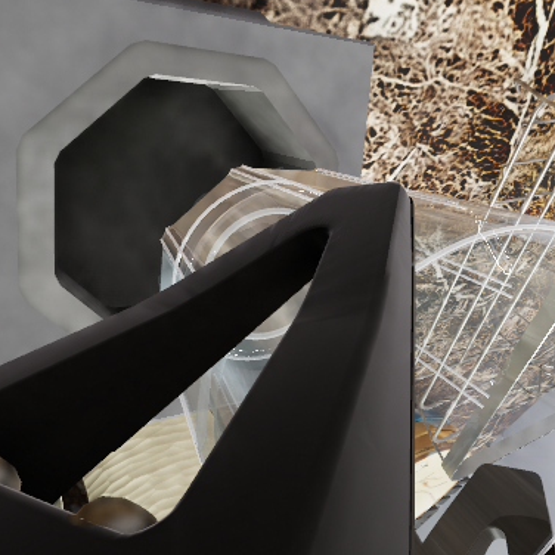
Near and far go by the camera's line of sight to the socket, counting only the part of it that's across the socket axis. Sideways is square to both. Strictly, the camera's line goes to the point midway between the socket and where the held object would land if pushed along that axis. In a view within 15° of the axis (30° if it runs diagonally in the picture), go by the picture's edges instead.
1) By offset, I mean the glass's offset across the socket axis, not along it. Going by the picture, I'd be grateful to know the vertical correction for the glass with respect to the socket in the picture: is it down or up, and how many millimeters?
Up, 4.7 mm

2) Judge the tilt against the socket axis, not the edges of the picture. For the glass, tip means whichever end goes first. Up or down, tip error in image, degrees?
Up 6.2°

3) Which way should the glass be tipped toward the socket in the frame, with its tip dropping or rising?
dropping

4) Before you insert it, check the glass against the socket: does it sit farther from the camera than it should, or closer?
Farther
